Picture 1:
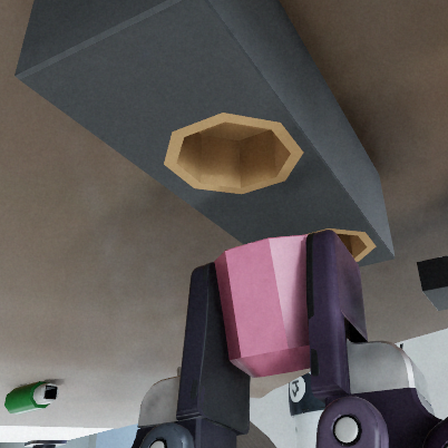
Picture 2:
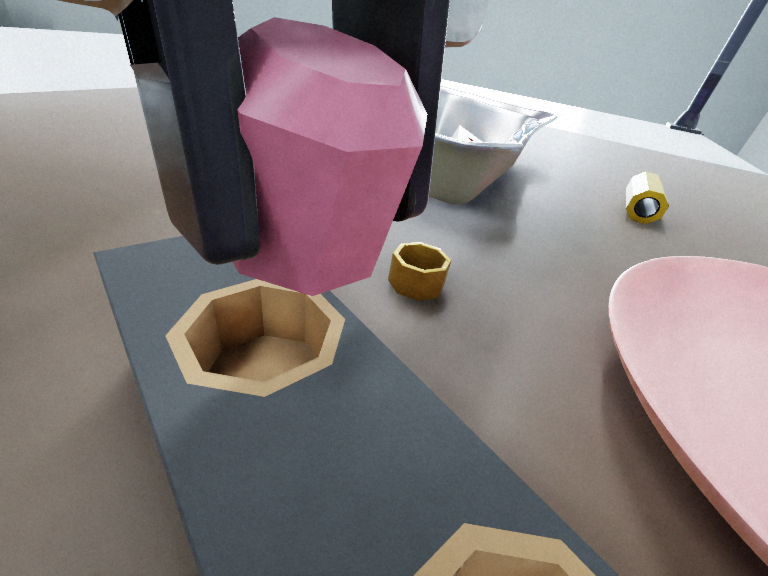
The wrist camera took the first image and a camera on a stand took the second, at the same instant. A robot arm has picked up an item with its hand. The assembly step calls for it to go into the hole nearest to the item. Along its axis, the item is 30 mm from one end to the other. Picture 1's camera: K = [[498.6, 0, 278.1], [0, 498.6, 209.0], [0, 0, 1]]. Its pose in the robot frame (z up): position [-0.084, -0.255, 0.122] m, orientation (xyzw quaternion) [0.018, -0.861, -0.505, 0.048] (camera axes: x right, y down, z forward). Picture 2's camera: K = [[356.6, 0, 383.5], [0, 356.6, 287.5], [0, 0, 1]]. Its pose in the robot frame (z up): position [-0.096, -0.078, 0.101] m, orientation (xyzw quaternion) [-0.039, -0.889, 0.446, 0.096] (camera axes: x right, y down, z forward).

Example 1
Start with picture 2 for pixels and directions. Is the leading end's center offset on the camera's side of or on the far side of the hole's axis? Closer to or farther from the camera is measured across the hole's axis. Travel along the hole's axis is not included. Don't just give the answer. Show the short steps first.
Picture 2: leading end at [302, 233], hole at [261, 326]
Picture 1: leading end at [271, 250], hole at [233, 158]
Let g be the gap along the axis, d the offset away from picture 2's camera, and s the offset to the right in picture 2
s ≈ 8.8 mm
In picture 2 it looks 16.2 mm out along the axis: 0.74 g + 0.67 d - 0.05 s = 16.2
In picture 1 it looks 23.9 mm out along the axis: 0.82 g - 0.57 d - 0.05 s = 23.9
Solving: g = 26.6 mm, d = -4.5 mm
=> Camera's side
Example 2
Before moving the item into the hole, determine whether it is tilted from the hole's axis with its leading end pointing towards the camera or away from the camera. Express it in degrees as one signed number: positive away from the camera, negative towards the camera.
13
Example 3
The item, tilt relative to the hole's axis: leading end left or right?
Left
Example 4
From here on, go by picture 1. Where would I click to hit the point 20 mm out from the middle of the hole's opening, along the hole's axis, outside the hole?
[235, 222]
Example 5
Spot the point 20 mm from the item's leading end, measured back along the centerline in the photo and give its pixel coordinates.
[285, 328]
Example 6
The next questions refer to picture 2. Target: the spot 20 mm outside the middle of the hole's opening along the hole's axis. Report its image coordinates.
[255, 251]
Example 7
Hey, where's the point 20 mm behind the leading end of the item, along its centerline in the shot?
[321, 127]
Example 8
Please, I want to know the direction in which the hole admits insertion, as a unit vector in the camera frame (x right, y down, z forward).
[-0.14, 0.80, 0.58]
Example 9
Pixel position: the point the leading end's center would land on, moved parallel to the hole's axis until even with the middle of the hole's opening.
[302, 337]
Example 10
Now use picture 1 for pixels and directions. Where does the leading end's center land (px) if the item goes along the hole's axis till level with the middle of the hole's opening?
[265, 165]
